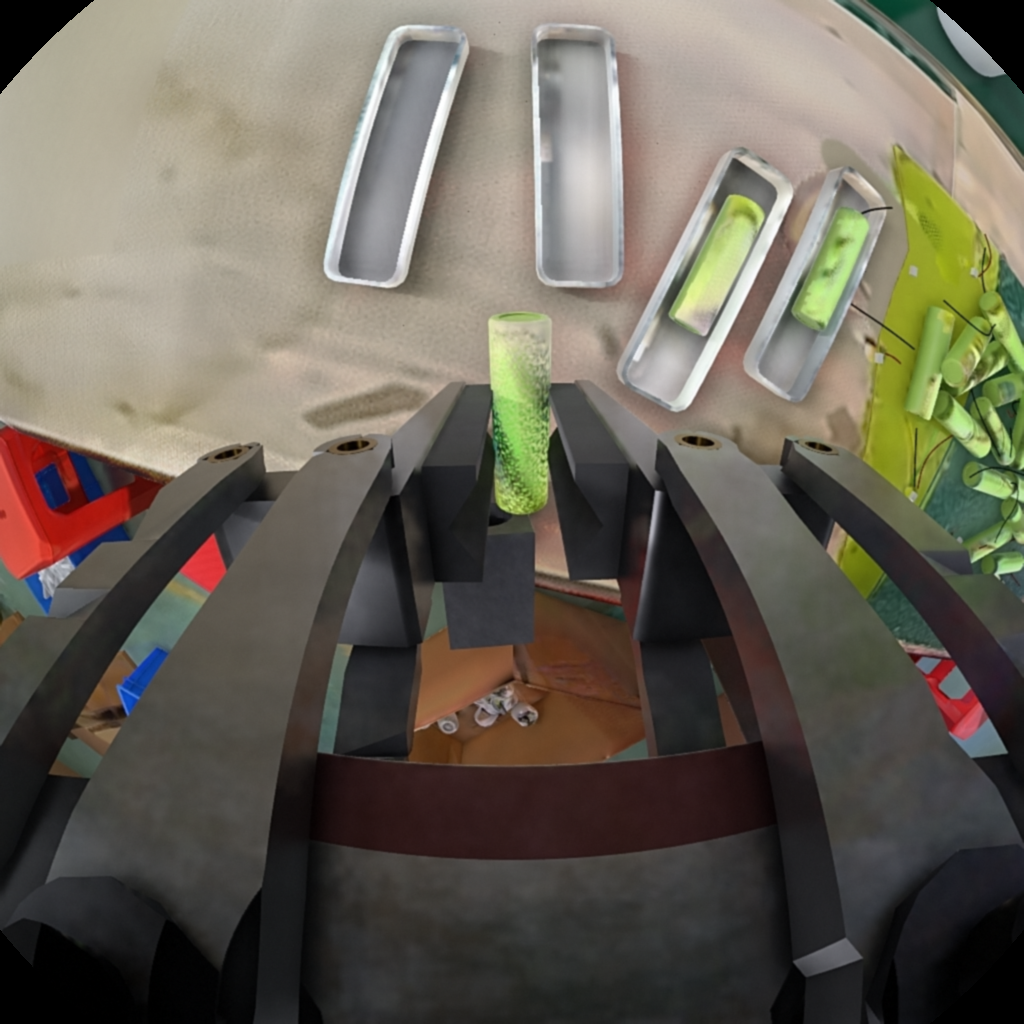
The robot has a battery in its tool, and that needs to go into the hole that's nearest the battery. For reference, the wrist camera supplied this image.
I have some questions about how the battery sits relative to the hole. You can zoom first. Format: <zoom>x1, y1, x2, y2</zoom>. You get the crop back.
<zoom>350, 300, 690, 640</zoom>
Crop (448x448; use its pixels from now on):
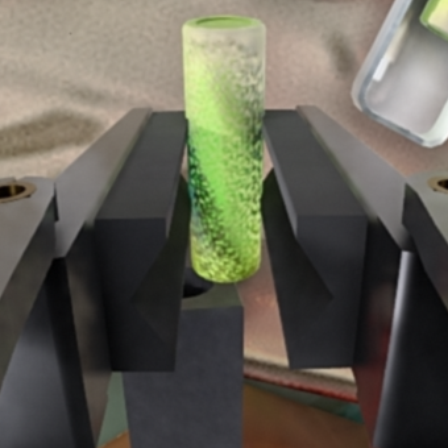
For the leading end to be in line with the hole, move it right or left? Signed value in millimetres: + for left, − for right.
10.9
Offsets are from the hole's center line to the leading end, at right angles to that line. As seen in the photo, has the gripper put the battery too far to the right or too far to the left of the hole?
It has put it too far to the right.
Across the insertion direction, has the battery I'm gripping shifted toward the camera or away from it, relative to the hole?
It has shifted toward the camera.
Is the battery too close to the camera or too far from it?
Too close
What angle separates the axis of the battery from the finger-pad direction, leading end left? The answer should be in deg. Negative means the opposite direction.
0
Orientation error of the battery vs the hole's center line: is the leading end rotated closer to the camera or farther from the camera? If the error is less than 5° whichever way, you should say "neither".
farther
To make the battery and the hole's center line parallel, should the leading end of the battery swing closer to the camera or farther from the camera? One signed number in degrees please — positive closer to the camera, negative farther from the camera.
10
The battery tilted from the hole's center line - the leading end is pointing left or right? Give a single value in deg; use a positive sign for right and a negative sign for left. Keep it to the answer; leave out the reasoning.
1
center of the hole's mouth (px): x=177, y=282
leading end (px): x=226, y=264
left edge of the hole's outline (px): x=141, y=283
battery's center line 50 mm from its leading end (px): x=223, y=33
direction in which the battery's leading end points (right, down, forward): [0.02, 0.81, 0.58]
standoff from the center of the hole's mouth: 6.7 mm
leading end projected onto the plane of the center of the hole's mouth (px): x=226, y=292
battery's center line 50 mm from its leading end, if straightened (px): x=224, y=27
